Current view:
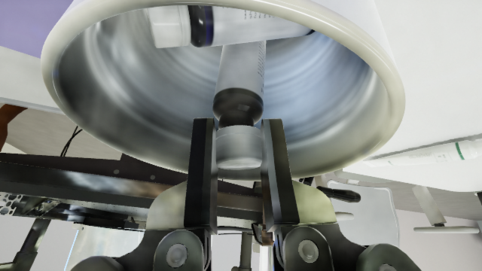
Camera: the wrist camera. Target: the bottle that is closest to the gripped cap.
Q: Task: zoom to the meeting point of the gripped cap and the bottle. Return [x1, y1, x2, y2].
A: [190, 70, 290, 170]
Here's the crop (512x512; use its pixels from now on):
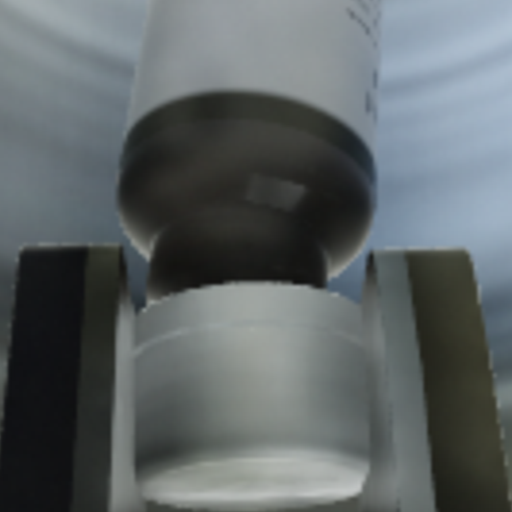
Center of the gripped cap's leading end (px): (250, 331)
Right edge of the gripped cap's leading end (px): (374, 330)
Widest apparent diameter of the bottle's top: 180 px
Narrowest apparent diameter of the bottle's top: 85 px
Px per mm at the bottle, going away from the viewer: 5.3
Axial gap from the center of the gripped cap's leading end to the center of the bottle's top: 3.5 mm
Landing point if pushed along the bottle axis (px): (253, 296)
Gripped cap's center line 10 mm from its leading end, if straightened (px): (239, 441)
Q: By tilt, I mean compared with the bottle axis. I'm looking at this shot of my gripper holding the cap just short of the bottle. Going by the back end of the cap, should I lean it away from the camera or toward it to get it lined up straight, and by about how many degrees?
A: Toward the camera, 5°
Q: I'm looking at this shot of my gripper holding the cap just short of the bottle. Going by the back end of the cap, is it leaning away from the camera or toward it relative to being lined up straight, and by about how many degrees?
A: Away from the camera, 5°
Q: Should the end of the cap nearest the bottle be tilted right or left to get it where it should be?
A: right
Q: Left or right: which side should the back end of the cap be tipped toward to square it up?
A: Left
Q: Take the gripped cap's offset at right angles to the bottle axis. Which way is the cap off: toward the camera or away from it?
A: Toward the camera, 1.9 mm.
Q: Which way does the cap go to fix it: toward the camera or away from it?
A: Away from the camera, 1.9 mm.
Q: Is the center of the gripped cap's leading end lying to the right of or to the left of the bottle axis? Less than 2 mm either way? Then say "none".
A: none
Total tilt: 8°
